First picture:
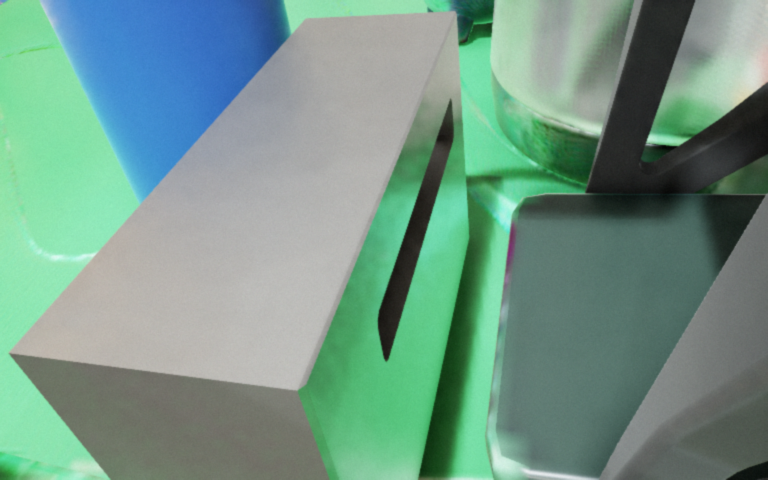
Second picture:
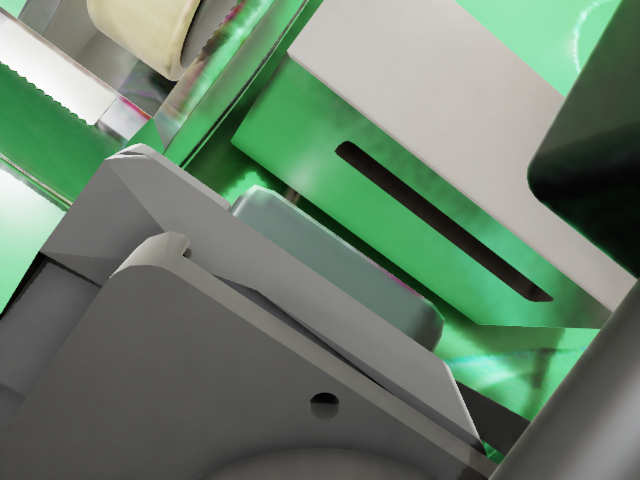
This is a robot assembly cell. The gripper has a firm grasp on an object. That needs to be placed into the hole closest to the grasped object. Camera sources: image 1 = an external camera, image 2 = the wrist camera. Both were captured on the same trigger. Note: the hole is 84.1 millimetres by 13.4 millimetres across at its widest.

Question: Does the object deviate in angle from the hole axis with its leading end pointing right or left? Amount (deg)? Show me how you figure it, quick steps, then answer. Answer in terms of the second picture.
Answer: Leading end at [353, 250]
10 mm back along its center line: [338, 276]
If it were straight, that would be at [337, 275]
The difference has a component of 0.6 px right
At about 3.16 px/mm, that's 0.6 / 3.16 = 0.2 mm
Its back end leans asin(0.2 / 10) = 1° that way, so its leading end points left
Answer: 1° left

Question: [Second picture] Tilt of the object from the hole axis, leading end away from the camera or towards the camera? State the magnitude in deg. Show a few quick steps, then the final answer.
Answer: Leading end at [353, 250]
10 mm back along its center line: [338, 276]
If it were straight, that would be at [337, 275]
The difference has a component of 0.2 px towards the camera
At about 0.78 px/mm, that's 0.2 / 0.78 = 0.3 mm
Its back end leans asin(0.3 / 10) = 2° that way, so its leading end points away from the camera
Answer: 2° away

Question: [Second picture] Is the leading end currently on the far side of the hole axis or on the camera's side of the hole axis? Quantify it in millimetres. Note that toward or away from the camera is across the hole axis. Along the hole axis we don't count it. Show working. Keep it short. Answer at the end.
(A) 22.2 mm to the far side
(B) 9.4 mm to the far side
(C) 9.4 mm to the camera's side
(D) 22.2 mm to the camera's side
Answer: The second picture: leading end at [353, 250], hole at [446, 227]
The first picture: leading end at [501, 313], hole at [424, 205]
Let g be the gap along the axis, d the offset away from the second picture's camera, and s the offset to the right in the second picture
s ≈ -21.4 mm
In the second picture it looks 20.6 mm out along the axis: 0.92 g + 0.4 d + 0.03 s = 20.6
In the first picture it looks 23.0 mm across the axis (down is positive): 0.56 d - 0.83 s = 23.0
Solving: g = 19.0 mm, d = 9.4 mm
Answer: B
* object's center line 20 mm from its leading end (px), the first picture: [597, 319]
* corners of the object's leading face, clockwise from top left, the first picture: [512, 198], [513, 224], [484, 479], [481, 453]
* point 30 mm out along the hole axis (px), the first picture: [559, 210]
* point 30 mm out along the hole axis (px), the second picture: [399, 308]
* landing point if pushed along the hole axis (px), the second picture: [381, 203]
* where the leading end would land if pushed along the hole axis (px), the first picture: [416, 306]
